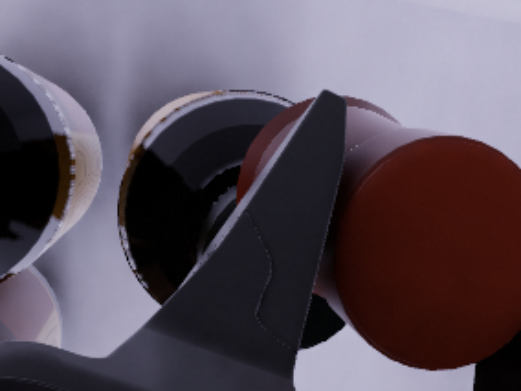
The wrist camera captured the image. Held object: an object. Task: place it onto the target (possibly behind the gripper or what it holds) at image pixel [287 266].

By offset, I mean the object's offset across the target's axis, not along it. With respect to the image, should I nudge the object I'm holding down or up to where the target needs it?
down

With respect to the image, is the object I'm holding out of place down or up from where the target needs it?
up

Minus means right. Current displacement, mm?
-9 mm

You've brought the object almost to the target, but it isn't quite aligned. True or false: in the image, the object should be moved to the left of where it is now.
True

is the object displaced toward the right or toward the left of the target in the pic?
toward the right

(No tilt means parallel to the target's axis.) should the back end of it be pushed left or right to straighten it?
left

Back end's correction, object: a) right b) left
b

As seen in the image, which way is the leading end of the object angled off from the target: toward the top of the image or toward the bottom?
top

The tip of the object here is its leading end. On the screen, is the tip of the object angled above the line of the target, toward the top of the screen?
Yes
